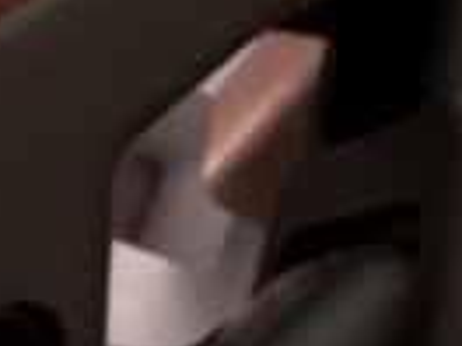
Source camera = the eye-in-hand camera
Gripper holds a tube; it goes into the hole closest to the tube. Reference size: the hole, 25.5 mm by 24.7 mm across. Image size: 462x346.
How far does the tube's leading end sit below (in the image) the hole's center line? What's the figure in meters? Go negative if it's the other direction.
0.0066
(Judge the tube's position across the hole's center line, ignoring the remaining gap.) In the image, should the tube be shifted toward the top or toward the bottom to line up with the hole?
Toward the top
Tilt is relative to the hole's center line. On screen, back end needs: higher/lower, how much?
Lower, 19°
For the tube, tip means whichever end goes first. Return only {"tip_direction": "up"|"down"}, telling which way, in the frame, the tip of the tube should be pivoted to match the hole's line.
{"tip_direction": "up"}
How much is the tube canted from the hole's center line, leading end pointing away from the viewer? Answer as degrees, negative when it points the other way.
-20
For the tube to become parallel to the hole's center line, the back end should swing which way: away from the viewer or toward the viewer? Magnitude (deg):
20° toward
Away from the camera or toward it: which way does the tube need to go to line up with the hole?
toward
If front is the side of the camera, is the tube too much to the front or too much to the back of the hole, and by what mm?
Too much to the back, 11.8 mm.
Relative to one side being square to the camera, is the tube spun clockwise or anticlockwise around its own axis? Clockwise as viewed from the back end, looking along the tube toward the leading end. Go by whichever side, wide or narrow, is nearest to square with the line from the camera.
anticlockwise
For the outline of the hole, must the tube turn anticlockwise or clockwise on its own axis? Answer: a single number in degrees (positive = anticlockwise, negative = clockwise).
2
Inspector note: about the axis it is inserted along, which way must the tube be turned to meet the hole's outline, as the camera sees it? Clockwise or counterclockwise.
counterclockwise
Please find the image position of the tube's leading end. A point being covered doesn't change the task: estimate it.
[275, 167]
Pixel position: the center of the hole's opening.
[168, 165]
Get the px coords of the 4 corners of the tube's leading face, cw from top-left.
[217, 78], [340, 140], [338, 262], [198, 199]
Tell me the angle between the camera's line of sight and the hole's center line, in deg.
26
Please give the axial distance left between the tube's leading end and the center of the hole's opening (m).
0.0090
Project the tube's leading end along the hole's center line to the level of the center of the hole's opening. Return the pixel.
[248, 178]
